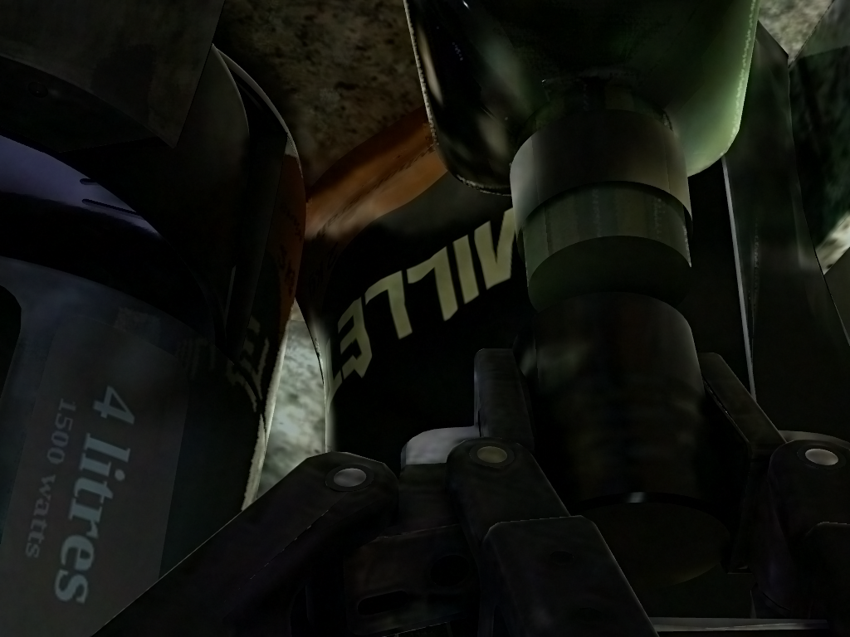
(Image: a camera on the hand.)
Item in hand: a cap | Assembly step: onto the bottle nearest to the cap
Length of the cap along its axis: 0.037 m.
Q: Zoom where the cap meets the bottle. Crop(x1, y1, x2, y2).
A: crop(380, 160, 850, 630)
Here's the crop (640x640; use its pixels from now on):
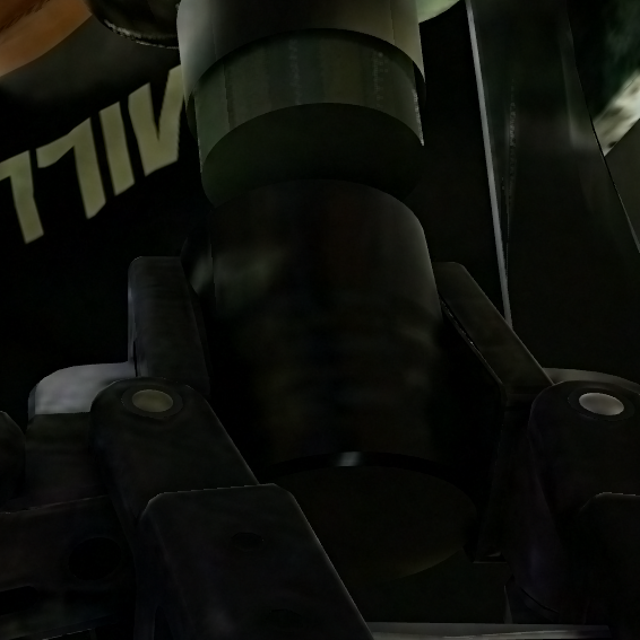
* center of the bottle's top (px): (312, 173)
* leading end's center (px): (301, 259)
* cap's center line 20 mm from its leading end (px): (320, 394)
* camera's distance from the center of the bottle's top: 16.3 cm
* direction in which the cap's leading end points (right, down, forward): [0.01, -0.76, 0.65]
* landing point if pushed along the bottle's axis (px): (296, 211)

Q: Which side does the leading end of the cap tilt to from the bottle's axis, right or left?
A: left

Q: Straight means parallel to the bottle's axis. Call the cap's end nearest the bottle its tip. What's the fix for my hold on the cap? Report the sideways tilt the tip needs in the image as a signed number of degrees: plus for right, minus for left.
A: 1.9°

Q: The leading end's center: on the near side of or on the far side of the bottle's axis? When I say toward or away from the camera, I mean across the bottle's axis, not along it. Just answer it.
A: far side

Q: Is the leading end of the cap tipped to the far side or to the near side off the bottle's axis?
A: far side
